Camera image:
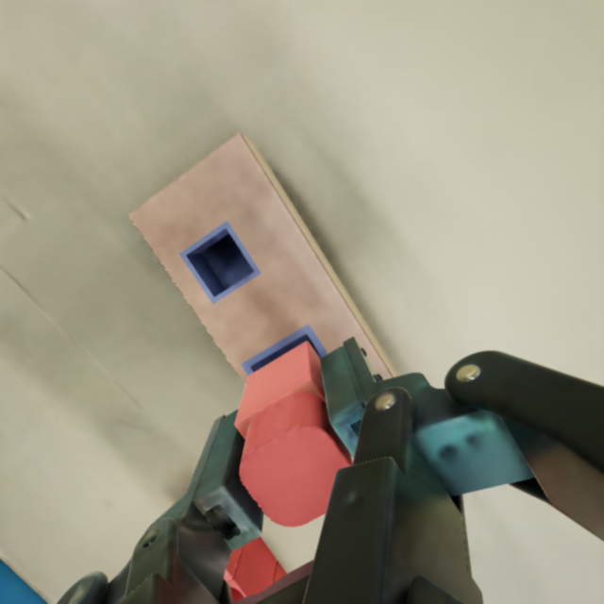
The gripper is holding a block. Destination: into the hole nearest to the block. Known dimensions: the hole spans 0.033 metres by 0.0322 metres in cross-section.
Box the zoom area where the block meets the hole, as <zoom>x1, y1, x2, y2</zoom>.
<zoom>150, 280, 390, 520</zoom>
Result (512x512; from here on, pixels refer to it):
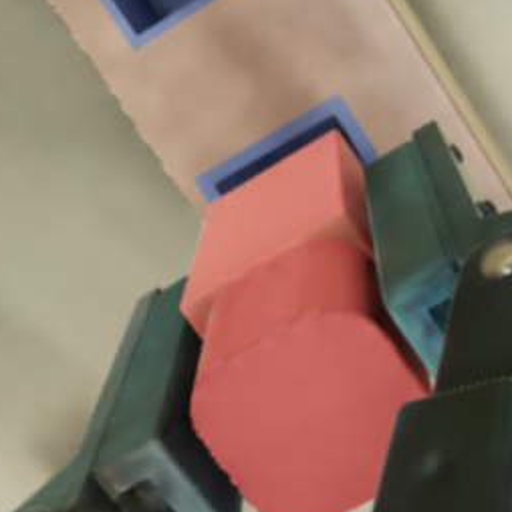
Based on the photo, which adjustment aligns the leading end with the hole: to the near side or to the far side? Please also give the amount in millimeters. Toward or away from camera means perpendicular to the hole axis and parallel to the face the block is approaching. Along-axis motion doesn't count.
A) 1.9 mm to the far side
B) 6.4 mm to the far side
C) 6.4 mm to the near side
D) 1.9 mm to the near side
A
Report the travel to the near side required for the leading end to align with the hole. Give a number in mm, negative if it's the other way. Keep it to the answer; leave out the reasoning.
-1.9
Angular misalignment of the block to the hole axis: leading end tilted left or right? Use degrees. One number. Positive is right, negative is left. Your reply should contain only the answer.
-7
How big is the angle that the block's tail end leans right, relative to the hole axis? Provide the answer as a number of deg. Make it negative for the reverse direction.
+7
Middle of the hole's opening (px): (312, 210)
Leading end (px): (313, 227)
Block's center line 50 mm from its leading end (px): (315, 382)
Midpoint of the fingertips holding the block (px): (308, 251)
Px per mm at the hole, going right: 4.5
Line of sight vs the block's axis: 26 degrees
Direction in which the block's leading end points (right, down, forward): [-0.02, -0.22, 0.98]
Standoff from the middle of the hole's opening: 12.1 mm
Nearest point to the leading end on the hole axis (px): (306, 234)
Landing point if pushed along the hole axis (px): (319, 204)
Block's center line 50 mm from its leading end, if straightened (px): (273, 377)
